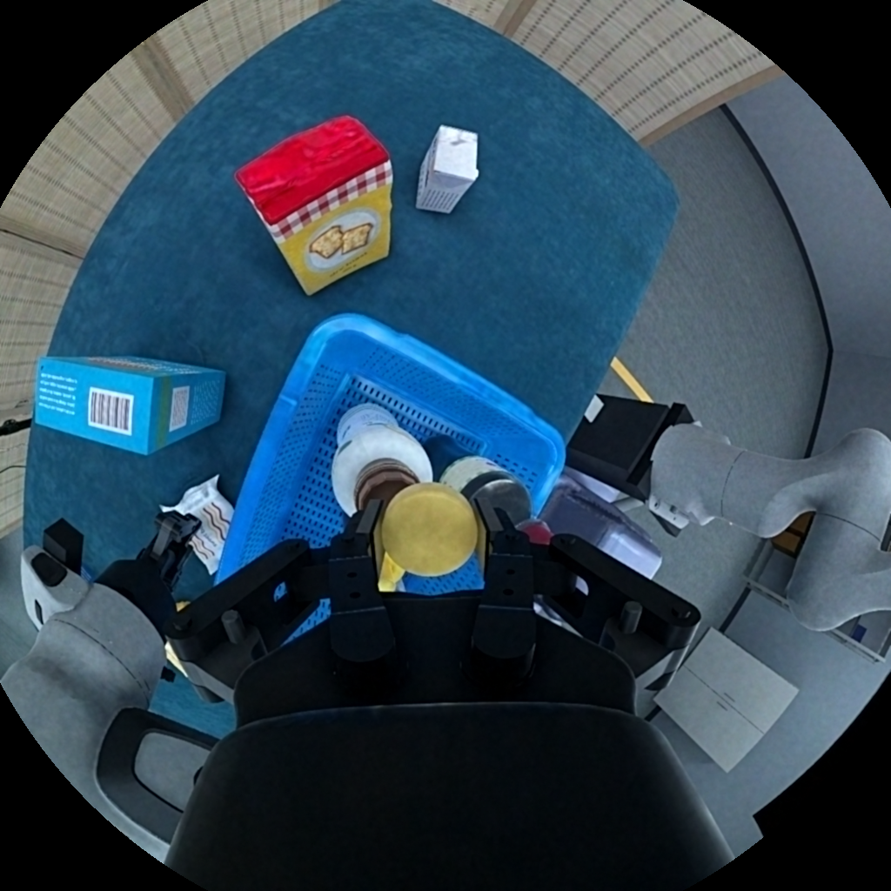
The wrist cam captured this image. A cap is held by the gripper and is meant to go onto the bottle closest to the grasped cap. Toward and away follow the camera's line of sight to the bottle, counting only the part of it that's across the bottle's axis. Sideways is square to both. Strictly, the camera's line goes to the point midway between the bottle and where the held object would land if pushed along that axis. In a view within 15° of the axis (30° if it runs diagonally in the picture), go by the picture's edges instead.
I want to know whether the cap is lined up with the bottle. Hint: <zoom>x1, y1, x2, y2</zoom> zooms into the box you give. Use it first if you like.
<zoom>350, 420, 530, 600</zoom>
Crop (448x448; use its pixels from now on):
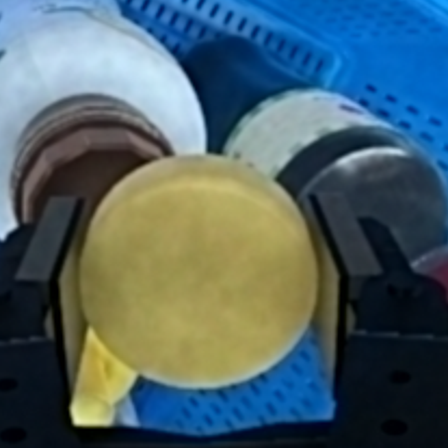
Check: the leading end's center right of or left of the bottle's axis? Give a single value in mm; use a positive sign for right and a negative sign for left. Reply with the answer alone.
13.0
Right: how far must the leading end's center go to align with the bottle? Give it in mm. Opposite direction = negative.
-13.0
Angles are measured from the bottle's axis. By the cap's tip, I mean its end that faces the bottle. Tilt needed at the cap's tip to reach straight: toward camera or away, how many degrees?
Toward, 5°
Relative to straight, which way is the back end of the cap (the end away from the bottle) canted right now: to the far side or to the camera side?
Camera side
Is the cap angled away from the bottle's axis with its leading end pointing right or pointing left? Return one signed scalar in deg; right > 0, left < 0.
12
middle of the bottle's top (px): (107, 220)
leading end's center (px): (198, 257)
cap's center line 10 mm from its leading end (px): (198, 281)
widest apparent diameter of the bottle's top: 164 px
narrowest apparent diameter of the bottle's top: 149 px
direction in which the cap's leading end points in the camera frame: [-0.04, -0.21, 0.98]
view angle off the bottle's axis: 24°
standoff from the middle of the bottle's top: 26.9 mm
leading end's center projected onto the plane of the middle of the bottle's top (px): (168, 203)
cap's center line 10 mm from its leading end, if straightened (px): (211, 281)
